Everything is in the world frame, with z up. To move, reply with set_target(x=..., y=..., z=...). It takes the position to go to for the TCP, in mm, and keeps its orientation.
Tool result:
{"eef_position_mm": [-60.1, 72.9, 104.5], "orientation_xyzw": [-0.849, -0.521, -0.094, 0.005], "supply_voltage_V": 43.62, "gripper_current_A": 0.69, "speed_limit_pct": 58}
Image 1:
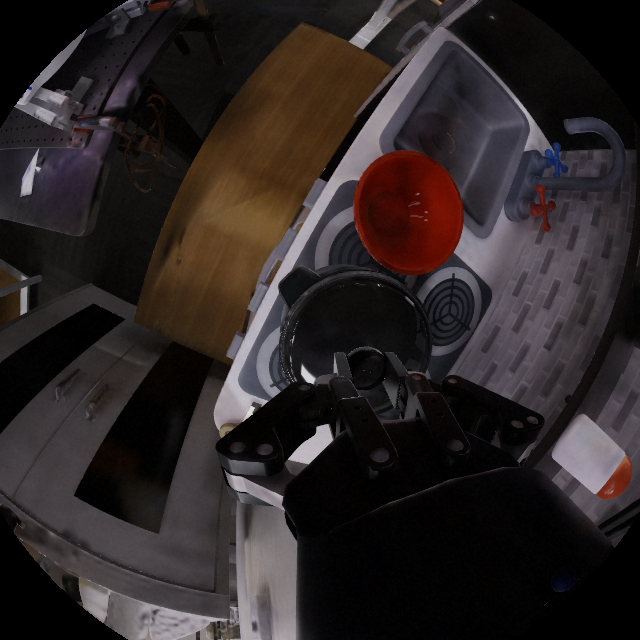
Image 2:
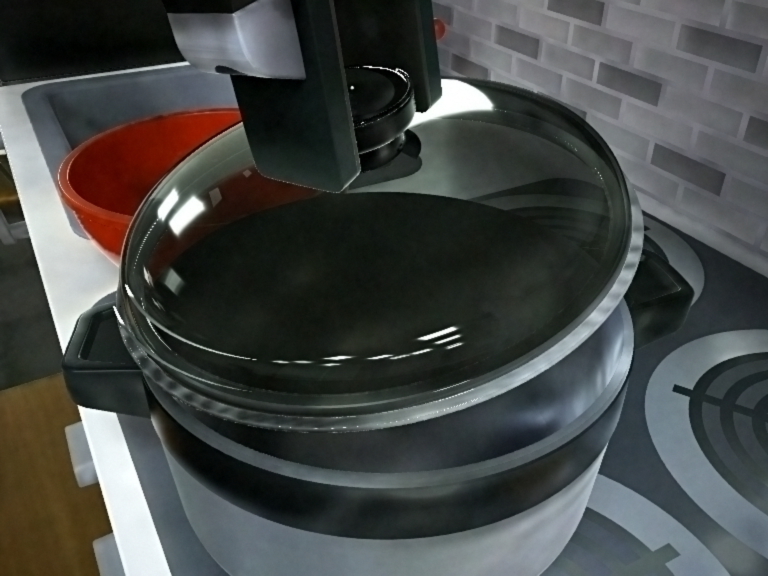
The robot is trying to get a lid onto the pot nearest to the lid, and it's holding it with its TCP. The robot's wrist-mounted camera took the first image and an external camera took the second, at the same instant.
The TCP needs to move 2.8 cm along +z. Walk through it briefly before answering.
Now at [-60.1, 72.9, 104.5]
Move by [0.0, 0.0, 28.0]
x: -60.1 + 0.0 = -60.1
y: 72.9 + 0.0 = 72.9
z: 104.5 + 28.0 = 132.5
Final answer: set_target(x=-60.1, y=72.9, z=132.5)
